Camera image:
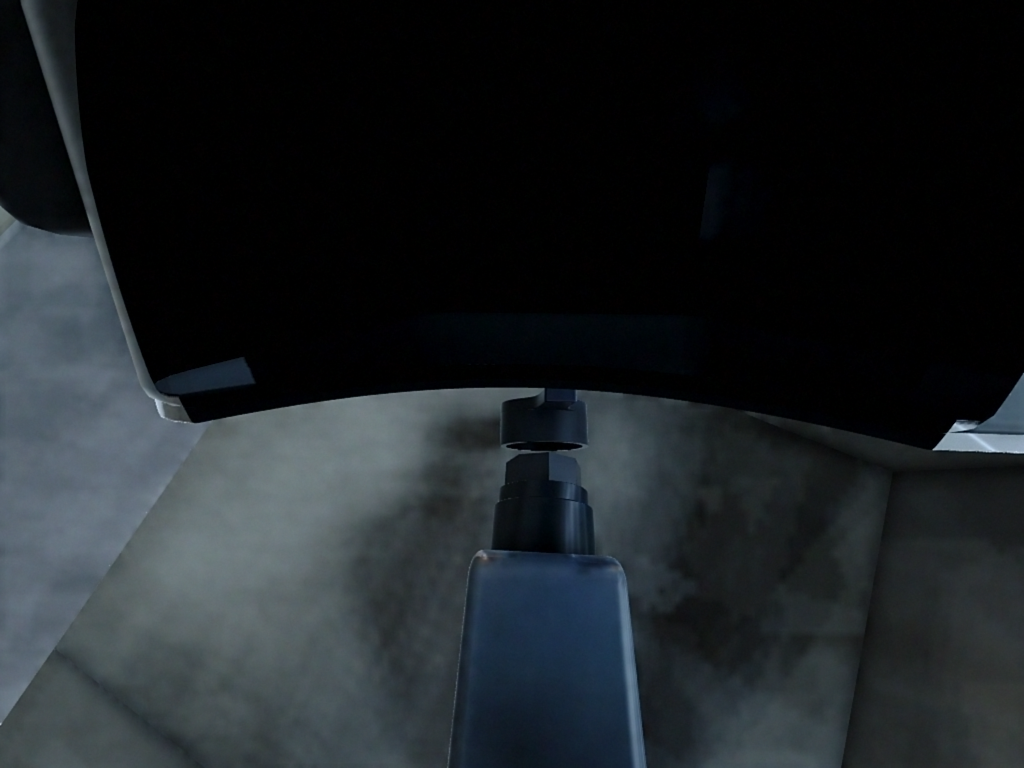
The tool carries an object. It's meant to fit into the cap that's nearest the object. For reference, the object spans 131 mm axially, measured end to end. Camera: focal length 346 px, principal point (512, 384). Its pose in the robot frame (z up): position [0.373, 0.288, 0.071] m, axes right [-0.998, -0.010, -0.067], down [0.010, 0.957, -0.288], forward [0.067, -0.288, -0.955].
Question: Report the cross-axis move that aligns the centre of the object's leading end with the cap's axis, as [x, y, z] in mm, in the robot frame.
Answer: [-0.3, 0.0, -1.7]
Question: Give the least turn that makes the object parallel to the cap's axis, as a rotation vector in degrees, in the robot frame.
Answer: [-15, 0, 2]
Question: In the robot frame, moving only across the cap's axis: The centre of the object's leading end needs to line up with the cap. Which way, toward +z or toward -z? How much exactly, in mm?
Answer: Hard to tell from this view: probably between 10 mm -z and 3 mm +z. I'd look again from closer, or from another side.
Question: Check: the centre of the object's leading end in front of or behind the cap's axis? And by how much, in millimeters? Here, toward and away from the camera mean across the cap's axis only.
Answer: Can't tell exactly from this view: probably between 9 mm in front and 4 mm behind. A closer look or another angle would help.
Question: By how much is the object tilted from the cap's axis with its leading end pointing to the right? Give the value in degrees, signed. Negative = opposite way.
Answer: +1
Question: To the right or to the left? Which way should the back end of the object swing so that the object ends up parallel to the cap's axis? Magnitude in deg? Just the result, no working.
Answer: right, 1°
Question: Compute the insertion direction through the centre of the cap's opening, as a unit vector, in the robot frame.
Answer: [0.00, -1.00, 0.00]
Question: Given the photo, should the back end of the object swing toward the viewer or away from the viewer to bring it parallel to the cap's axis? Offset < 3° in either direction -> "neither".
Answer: away
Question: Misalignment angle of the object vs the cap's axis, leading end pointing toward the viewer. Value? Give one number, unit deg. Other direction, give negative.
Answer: -15
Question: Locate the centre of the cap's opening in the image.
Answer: (544, 446)
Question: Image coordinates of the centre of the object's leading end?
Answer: (543, 465)
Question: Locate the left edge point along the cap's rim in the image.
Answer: (505, 446)
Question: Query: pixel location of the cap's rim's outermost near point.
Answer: (543, 441)
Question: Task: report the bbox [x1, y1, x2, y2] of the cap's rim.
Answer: [506, 441, 582, 450]
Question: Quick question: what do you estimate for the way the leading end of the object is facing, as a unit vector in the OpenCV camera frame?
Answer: [0.05, -0.85, 0.53]
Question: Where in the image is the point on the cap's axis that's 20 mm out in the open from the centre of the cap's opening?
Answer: (545, 507)
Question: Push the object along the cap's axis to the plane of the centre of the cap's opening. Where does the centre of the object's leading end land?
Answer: (543, 446)
